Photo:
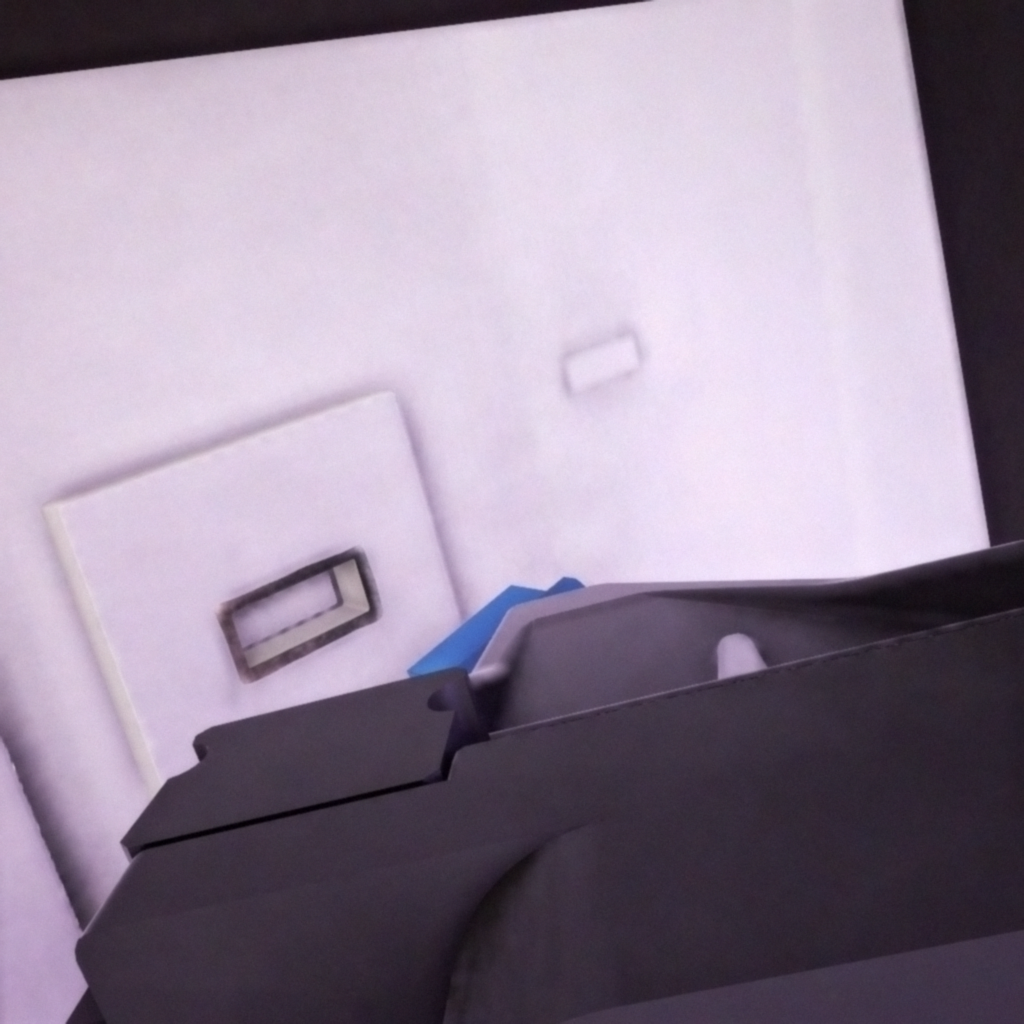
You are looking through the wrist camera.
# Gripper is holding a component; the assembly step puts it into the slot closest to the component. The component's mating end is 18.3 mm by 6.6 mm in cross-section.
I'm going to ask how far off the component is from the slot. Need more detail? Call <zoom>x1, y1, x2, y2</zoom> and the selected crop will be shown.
<zoom>230, 430, 770, 970</zoom>
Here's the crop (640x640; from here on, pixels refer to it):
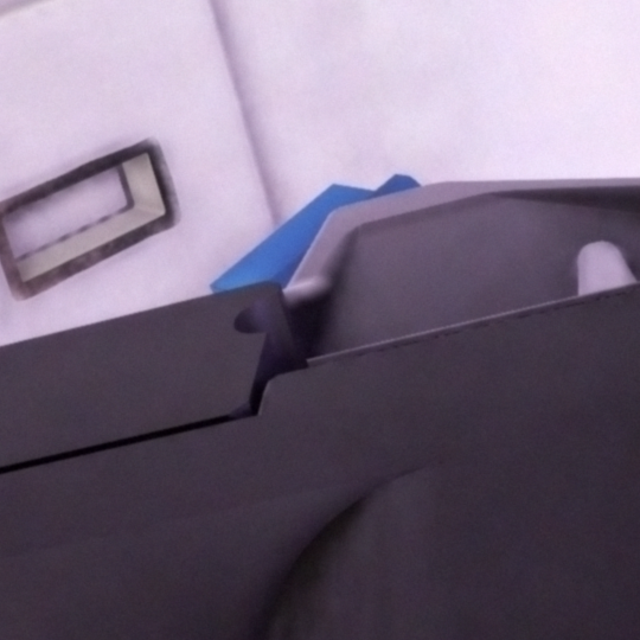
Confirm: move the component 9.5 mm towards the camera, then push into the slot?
Not yet. Twist the component 11 degrees clockwise, as seen from its rear end. Then make that move, and push it straight in.
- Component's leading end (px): (286, 258)
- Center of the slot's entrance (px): (88, 215)
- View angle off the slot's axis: 28 degrees
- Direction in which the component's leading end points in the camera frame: [-0.61, -0.05, 0.79]
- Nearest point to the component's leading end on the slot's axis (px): (211, 244)
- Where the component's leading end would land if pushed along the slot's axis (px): (157, 228)
